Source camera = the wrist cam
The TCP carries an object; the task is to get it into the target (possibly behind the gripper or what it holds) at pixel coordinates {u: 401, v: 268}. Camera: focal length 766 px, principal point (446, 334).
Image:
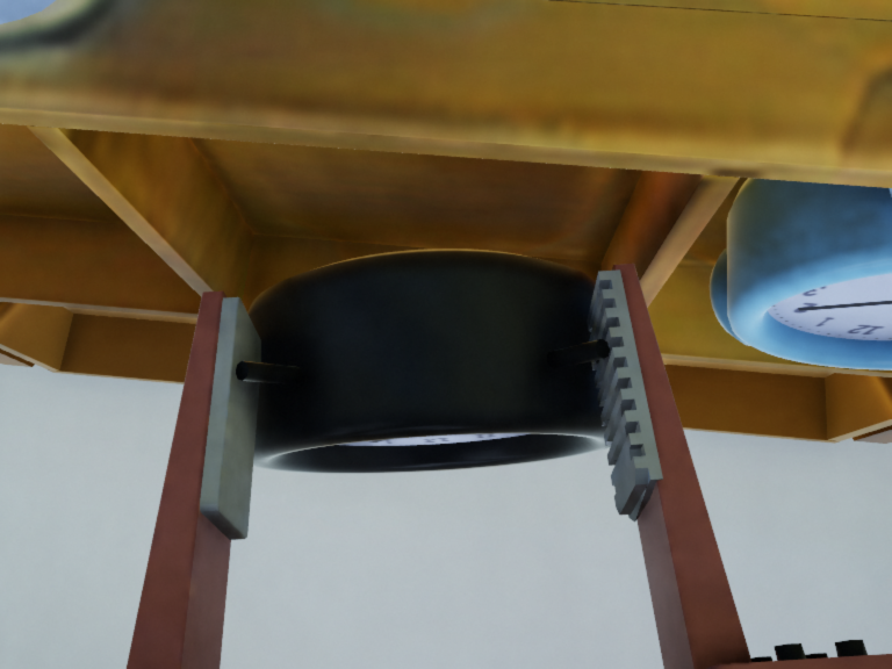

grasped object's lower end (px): (426, 302)
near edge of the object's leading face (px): (437, 243)
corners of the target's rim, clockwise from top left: (55, 127), (707, 174), (598, 348), (238, 317)
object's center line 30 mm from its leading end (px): (433, 424)
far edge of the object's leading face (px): (419, 341)
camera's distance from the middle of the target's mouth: 20.1 cm
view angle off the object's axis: 73.0°
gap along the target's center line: 11.9 mm
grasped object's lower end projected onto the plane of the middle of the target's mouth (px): (431, 257)

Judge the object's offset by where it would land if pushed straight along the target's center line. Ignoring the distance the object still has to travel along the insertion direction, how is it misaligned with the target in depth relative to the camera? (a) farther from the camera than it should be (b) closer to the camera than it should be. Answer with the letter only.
b

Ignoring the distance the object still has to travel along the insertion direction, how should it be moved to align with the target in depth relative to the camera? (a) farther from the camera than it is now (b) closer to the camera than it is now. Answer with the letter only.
a

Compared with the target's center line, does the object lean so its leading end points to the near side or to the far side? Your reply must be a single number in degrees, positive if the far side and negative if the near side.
-0.9

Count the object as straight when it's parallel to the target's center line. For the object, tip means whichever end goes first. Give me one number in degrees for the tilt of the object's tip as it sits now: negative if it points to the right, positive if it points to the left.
+9.0°

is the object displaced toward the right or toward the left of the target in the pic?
toward the right

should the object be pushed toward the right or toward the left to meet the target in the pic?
toward the left
